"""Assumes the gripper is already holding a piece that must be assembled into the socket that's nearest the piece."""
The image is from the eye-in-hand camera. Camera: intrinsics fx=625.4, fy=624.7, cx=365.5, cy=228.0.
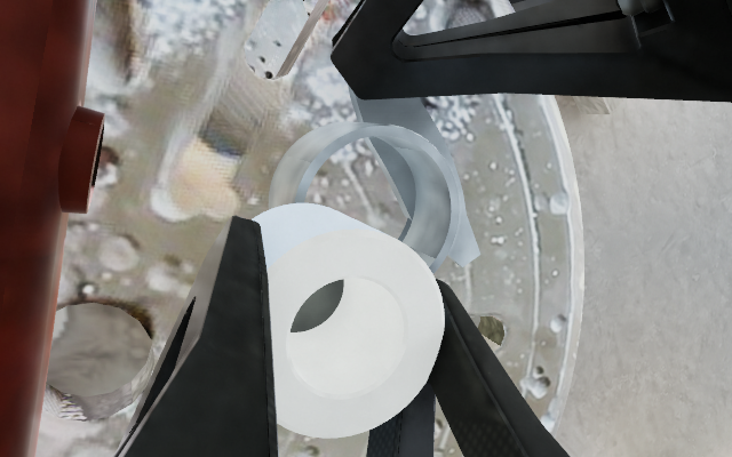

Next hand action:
Shift the piece 19.9 mm right and 12.4 mm up in the image. Then slide it straight in.

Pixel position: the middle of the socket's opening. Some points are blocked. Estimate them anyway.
(380, 216)

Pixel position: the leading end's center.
(297, 285)

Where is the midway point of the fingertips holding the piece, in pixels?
(332, 267)

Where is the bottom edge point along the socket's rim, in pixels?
(379, 293)

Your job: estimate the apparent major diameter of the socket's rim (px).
160 px

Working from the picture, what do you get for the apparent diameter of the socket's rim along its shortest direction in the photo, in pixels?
145 px

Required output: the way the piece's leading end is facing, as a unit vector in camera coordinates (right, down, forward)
[-0.35, -0.17, 0.92]

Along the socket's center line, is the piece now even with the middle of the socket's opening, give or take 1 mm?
No

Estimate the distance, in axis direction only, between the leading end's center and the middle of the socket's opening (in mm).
4.6 mm

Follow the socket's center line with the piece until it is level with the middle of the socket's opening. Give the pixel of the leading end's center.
(292, 279)
